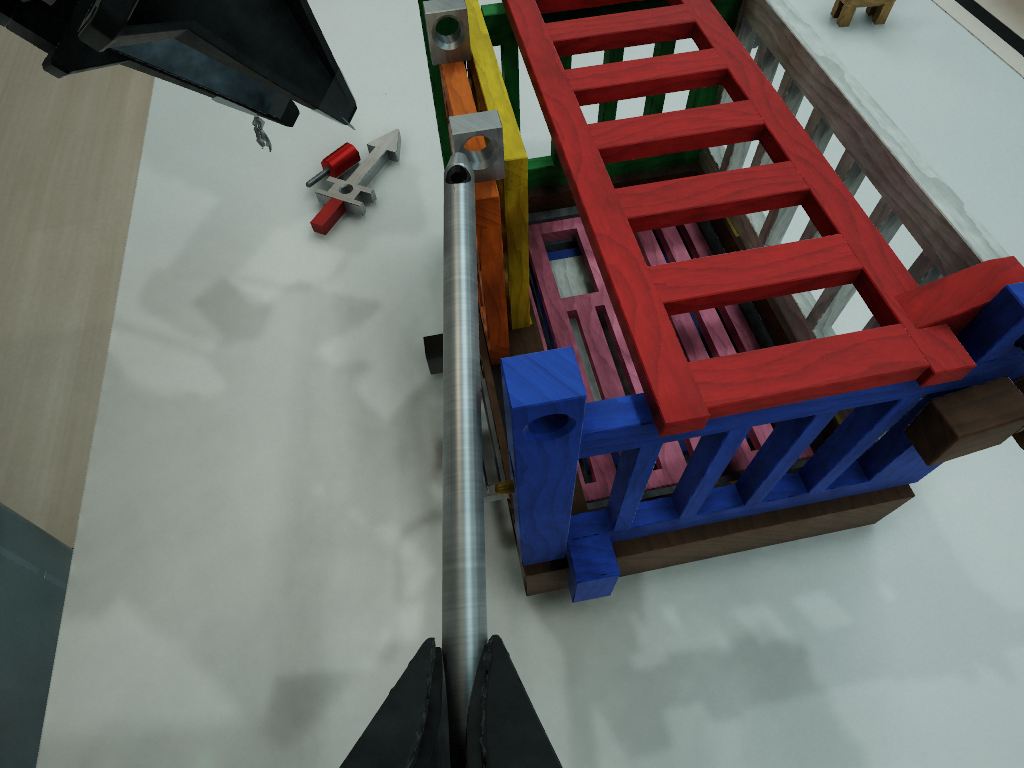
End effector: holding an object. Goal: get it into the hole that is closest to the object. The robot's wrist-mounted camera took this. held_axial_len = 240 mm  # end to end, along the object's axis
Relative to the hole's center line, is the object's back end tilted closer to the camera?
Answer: No

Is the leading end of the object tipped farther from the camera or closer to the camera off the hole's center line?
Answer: Closer

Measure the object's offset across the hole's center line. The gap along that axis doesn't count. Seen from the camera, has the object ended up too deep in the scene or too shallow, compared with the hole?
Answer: Too shallow

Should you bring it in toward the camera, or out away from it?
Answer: Out away from it

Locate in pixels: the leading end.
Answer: [458, 158]

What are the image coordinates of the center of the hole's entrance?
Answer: [479, 152]

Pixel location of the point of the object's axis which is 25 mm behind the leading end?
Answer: [459, 230]

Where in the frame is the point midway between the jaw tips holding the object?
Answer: [466, 661]

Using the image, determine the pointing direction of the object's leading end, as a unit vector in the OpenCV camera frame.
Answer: [-0.05, -0.89, 0.46]

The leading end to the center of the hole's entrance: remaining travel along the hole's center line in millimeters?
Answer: 7.4 mm

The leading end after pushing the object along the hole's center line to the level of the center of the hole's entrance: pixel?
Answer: [455, 141]
